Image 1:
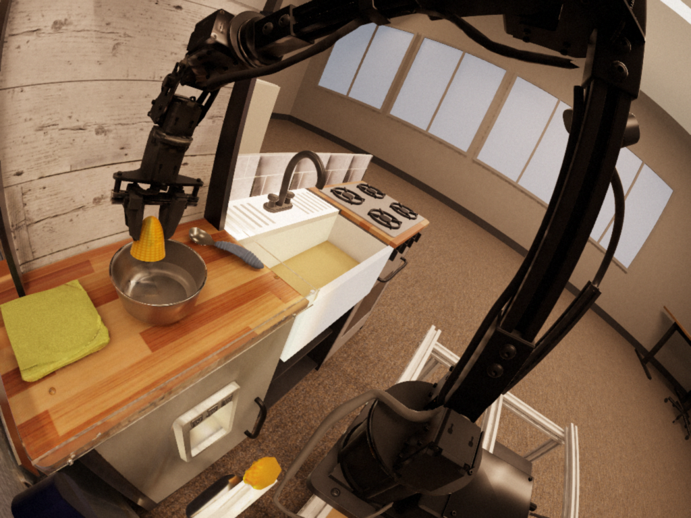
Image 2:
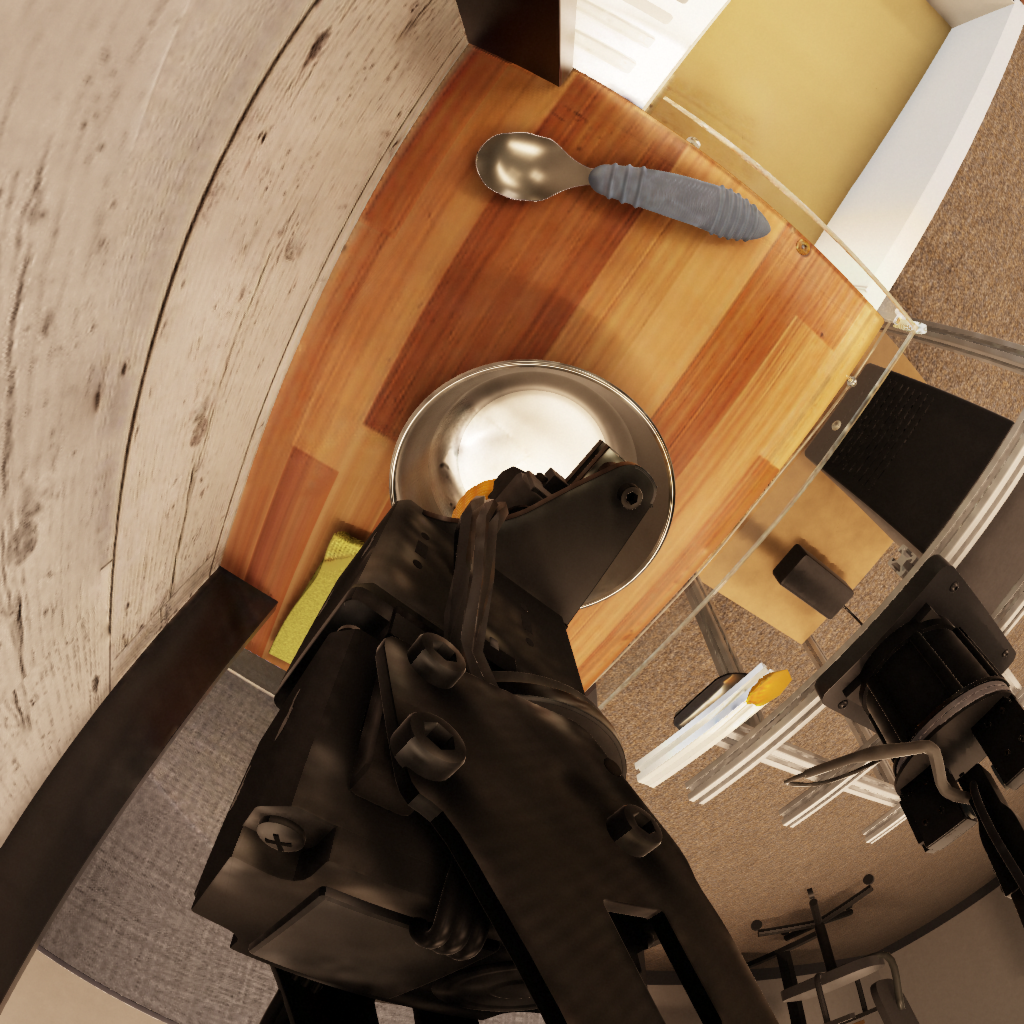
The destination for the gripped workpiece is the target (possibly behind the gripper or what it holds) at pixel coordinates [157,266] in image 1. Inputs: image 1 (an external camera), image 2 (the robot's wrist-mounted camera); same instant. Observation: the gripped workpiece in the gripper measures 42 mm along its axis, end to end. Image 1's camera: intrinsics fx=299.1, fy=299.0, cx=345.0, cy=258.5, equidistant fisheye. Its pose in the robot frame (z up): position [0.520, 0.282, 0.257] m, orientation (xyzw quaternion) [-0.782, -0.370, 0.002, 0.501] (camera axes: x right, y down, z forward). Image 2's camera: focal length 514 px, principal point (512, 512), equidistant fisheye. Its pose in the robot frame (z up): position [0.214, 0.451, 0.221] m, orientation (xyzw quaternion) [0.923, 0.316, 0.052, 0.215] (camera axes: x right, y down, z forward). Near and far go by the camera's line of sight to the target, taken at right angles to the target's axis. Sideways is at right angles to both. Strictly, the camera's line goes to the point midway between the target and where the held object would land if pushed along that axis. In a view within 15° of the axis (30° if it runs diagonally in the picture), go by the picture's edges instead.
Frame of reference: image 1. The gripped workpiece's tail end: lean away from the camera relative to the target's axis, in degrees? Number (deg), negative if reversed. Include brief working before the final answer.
Leading end at (147, 252)
30 mm back along its center line: (150, 226)
If it were straight, that would be at (147, 229)
The difference has a component of 3.0 px further from the camera
At about 0.53 px/mm, that's 3.0 / 0.53 = 5.7 mm
Its tail end leans asin(5.7 / 30) = 11° that way, so its leading end points nearer to the camera
So: 11
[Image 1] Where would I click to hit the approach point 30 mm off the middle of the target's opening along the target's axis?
(158, 244)
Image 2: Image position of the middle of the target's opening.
(532, 501)
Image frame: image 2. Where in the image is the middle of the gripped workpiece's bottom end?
(503, 531)
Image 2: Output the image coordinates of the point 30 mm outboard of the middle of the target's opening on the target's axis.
(532, 536)
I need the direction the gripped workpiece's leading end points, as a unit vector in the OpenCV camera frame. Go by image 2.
[0.05, -0.23, 0.97]
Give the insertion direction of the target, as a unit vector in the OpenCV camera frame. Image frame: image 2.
[0.04, -0.43, 0.90]
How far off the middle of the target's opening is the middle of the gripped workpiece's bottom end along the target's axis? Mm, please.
17.8 mm
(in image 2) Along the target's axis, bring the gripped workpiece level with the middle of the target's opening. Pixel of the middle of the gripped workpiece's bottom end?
(505, 510)
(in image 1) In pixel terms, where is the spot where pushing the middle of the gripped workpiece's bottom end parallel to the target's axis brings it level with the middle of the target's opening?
(148, 265)
